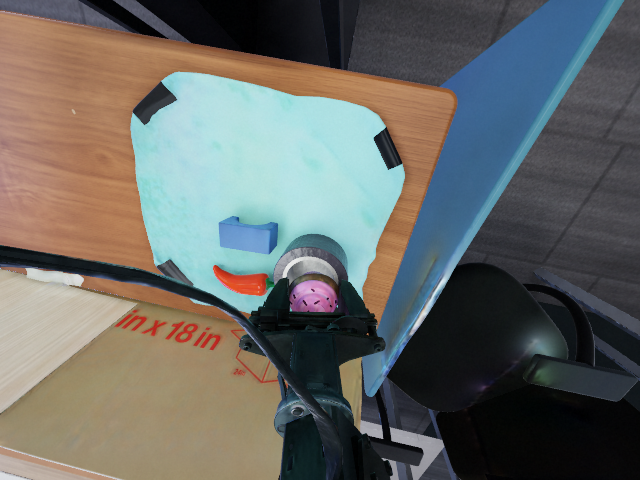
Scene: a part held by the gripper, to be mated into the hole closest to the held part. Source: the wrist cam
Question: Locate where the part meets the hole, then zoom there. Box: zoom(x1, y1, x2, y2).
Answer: zoom(270, 240, 370, 340)
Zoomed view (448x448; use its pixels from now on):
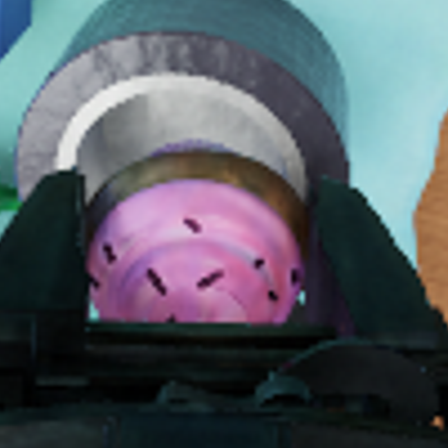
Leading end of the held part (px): [193, 192]
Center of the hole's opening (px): [179, 187]
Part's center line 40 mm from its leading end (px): [195, 306]
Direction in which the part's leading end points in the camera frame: [-0.04, -0.37, 0.93]
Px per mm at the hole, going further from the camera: 3.4
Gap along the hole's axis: 2.6 mm
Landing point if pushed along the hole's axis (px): [194, 186]
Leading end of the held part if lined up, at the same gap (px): [177, 193]
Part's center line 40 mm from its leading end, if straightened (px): [163, 304]
